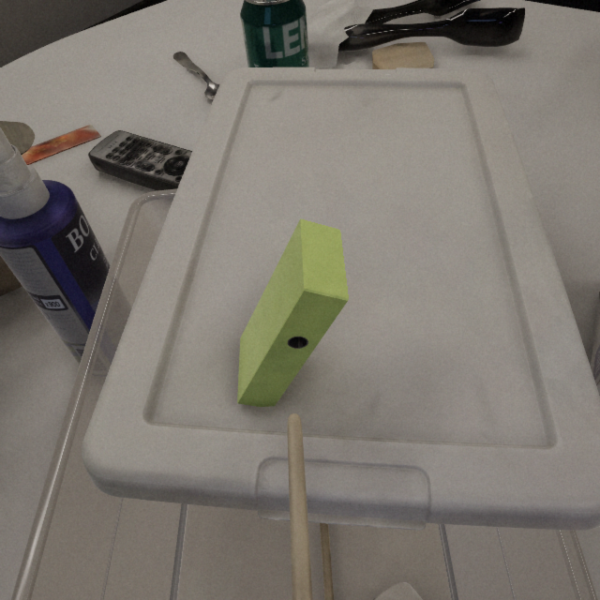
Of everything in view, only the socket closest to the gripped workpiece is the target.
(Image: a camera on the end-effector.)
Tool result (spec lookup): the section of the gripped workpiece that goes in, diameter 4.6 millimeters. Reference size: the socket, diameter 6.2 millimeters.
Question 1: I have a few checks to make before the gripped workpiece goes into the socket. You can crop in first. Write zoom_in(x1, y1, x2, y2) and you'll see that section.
zoom_in(200, 300, 440, 540)
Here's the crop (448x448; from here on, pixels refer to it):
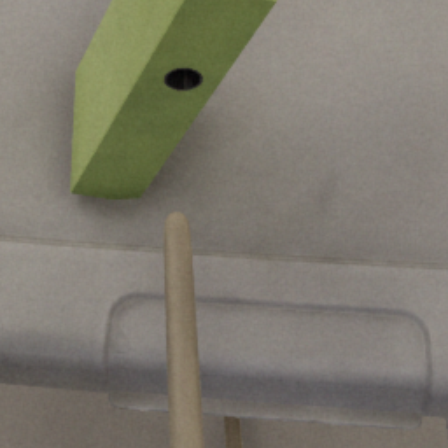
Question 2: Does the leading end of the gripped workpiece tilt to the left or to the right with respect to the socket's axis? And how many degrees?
Left, 1 degree
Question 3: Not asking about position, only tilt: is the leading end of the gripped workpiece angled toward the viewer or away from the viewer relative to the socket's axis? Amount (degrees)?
Away, 11 degrees
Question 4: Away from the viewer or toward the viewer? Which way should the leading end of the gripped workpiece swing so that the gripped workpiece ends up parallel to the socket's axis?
Toward
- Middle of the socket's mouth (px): (183, 79)
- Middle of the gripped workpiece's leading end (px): (176, 218)
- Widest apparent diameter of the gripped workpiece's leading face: 26 px
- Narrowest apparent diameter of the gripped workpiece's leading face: 17 px
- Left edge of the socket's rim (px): (166, 80)
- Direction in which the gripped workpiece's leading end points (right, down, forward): [-0.04, -0.62, 0.78]
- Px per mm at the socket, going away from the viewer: 3.2
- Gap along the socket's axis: 28.2 mm
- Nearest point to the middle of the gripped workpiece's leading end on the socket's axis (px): (188, 218)
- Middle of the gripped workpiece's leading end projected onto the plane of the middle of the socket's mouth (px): (172, 79)
